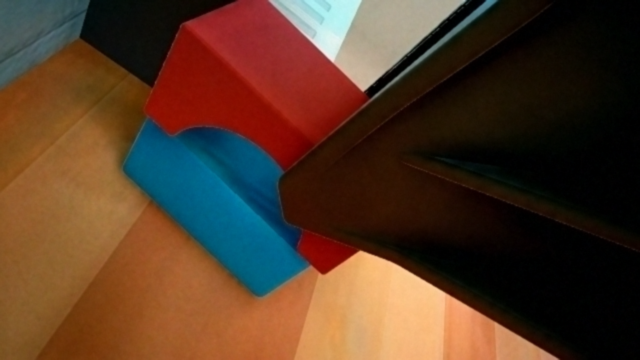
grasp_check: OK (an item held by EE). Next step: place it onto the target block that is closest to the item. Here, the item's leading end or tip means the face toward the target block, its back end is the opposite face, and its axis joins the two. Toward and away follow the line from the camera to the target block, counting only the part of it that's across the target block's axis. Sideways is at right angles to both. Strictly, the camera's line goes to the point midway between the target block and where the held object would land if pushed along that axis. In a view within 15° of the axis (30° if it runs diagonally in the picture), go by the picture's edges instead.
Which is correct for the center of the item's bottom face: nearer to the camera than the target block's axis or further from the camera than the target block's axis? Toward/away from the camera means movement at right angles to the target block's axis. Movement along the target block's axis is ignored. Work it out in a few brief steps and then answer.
Leading end at [264, 165], target block at [262, 161]
Gap along the axis ≈ 2.2 mm
Pushed straight on, it lands at [260, 169]
Its miss has a component of 7.3 px nearer to the camera
Scale that way ≈ 2.56 px/mm
Offset = 7.3 / 2.56 = 2.9 mm
So: Nearer
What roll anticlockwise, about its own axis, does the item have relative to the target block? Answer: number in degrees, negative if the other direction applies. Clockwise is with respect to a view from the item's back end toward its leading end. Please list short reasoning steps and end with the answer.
Across its leading end, its midline runs from [181, 88] to [345, 240]
Matched to the target block, that would run from [182, 87] to [344, 241]
So it's rolled about 1° anticlockwise
So: 1
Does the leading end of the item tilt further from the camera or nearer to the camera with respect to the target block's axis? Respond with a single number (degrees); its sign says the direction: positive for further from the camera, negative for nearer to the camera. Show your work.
If it were straight, the item would be seen about 45° from end-on
It's seen about 45° from end-on
Its back end leans 45 - 45 = 0°
So: 0
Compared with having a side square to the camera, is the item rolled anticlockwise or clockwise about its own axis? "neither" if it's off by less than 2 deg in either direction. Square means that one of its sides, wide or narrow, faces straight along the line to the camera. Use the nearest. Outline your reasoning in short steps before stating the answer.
Across its leading end, its midline runs from [181, 88] to [345, 240]
Square to the camera, that would run from [177, 90] to [346, 236]
So it's rolled about 3° clockwise
So: Clockwise
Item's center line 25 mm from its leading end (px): [314, 109]
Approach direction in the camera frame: [-0.56, 0.50, 0.65]
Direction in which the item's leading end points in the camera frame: [-0.55, 0.51, 0.67]
